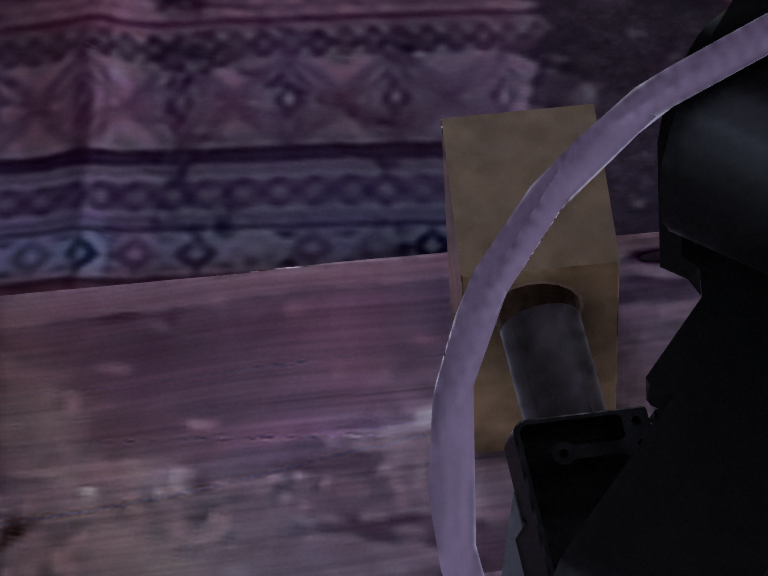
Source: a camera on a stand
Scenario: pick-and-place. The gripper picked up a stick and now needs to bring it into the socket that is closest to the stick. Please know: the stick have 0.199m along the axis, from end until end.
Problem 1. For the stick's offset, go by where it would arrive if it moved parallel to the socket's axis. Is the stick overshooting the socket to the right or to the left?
right
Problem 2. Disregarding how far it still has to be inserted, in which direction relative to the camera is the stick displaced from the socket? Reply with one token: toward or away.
toward
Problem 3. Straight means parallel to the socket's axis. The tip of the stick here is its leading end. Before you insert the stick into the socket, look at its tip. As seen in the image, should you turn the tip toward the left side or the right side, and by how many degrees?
The right side, 7 degrees
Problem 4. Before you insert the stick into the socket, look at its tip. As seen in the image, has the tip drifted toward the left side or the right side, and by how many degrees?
The left side, 7 degrees
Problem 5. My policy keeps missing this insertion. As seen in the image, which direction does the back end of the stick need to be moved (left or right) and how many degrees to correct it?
Left, 7 degrees
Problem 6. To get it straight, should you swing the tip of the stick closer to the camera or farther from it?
farther
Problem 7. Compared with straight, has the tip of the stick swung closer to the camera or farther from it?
closer
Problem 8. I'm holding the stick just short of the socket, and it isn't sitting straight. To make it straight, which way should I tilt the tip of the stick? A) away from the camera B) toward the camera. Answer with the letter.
A
